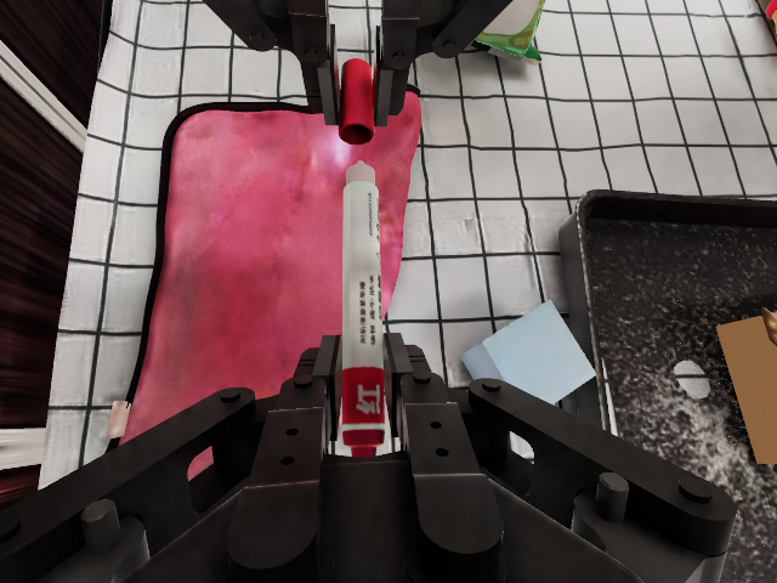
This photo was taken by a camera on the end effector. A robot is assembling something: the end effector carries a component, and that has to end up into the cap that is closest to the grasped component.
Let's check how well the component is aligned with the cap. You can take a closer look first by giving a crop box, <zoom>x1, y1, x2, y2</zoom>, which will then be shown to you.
<zoom>250, 100, 450, 300</zoom>
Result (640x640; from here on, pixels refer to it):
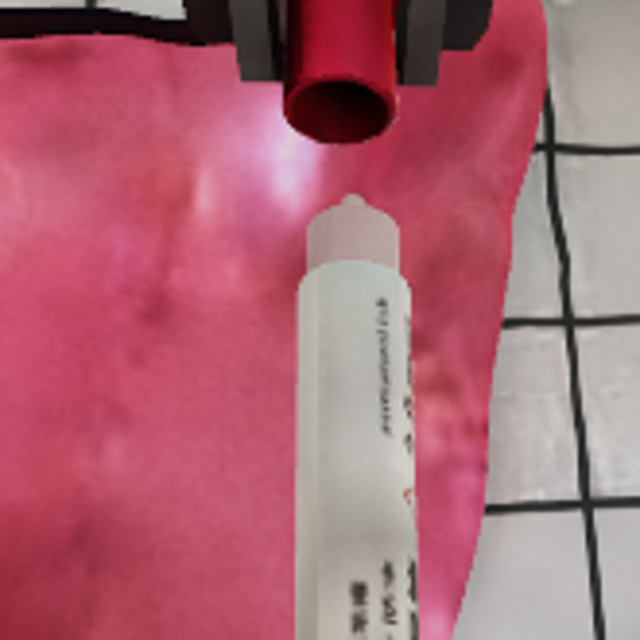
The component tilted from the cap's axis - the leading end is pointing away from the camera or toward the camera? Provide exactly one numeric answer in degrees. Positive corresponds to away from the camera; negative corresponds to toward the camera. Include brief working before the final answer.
If it were straight, the component would be seen about 57° from end-on
It's seen about 52° from end-on
Its rear end leans 57 - 52 = 5° toward the camera, so its leading end points away from the camera
Answer: 5
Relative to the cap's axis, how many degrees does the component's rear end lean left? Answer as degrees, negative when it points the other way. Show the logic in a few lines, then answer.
Leading end at [352, 196]
50 mm back along its center line: [356, 525]
If it were straight, that would be at [354, 537]
The difference has a component of 2.6 px right
At about 7.86 px/mm, that's 2.6 / 7.86 = 0.3 mm
Its rear end leans asin(0.3 / 50) = 0° that way
Answer: 0
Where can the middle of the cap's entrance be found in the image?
[339, 112]
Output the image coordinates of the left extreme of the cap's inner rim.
[290, 111]
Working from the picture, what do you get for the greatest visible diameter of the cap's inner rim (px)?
98 px
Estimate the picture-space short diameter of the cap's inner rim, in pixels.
62 px
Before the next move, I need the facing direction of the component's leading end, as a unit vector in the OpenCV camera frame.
[-0.03, -0.94, 0.35]
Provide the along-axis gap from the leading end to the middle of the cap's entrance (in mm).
13.4 mm
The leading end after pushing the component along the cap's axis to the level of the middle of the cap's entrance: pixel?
[352, 113]
